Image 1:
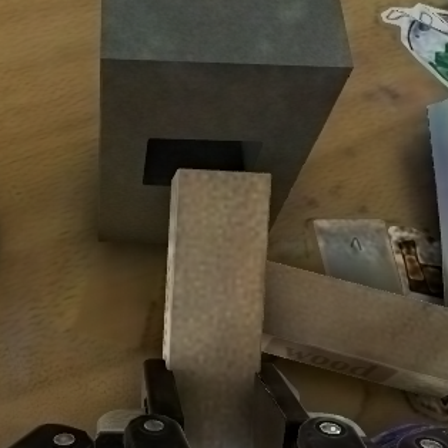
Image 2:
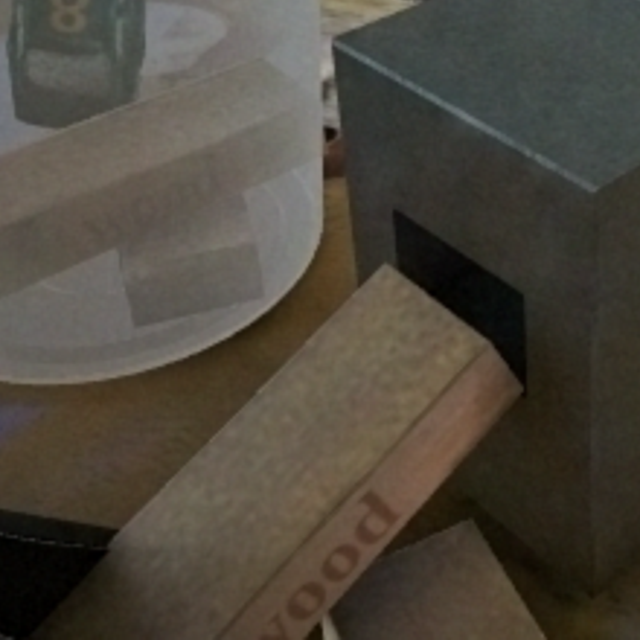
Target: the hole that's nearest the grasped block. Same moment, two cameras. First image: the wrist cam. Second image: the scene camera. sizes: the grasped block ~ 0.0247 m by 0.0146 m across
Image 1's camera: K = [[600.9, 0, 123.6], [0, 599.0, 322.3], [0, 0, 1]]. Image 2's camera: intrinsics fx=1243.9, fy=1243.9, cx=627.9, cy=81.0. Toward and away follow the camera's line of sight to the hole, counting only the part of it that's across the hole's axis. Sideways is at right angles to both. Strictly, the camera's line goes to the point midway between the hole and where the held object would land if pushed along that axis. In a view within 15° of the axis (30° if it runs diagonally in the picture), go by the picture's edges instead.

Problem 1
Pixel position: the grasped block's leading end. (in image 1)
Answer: (219, 176)
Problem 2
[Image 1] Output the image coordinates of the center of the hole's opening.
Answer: (199, 164)
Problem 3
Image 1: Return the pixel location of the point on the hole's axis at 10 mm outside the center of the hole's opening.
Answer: (201, 194)
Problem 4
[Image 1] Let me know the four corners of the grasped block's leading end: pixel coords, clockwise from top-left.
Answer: (177, 167), (272, 172), (258, 183), (171, 178)
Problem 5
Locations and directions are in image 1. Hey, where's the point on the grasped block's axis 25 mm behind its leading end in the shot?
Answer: (214, 268)
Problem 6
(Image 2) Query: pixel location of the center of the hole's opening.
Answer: (458, 301)
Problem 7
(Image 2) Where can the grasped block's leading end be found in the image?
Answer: (455, 324)
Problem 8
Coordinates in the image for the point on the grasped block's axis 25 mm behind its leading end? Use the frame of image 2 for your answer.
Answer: (331, 456)
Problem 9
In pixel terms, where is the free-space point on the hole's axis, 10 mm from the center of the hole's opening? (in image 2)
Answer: (406, 332)
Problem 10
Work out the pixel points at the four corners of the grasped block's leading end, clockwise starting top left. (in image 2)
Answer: (385, 260), (490, 341), (526, 390), (424, 309)
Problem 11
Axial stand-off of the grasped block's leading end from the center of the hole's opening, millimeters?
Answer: 5 mm
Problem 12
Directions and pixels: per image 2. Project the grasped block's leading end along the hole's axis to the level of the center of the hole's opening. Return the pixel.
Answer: (479, 309)
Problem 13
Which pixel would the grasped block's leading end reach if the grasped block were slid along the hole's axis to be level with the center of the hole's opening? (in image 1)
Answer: (218, 162)
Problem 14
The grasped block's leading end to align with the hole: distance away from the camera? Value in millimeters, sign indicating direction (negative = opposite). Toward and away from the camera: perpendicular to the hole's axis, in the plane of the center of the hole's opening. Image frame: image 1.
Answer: 0
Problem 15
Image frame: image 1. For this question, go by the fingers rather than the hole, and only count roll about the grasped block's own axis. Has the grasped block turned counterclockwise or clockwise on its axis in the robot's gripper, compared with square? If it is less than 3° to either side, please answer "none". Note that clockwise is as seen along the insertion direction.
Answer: none
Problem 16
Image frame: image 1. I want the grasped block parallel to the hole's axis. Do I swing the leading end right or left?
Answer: Left
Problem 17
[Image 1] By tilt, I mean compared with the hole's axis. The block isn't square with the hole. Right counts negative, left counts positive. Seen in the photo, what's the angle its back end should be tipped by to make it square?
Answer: -7.1°
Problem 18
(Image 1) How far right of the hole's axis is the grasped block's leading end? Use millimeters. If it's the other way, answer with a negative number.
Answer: 5
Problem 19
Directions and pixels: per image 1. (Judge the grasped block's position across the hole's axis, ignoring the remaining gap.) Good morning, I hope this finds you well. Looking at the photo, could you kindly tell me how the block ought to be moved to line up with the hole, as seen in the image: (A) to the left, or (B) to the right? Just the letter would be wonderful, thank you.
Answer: A
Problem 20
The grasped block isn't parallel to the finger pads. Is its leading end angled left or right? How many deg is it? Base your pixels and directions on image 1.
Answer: 1.1° right
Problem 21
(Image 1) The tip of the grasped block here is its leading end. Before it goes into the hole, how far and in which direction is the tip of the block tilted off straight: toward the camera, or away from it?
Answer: 24.5° toward the camera
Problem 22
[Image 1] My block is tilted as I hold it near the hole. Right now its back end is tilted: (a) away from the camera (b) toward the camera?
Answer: a
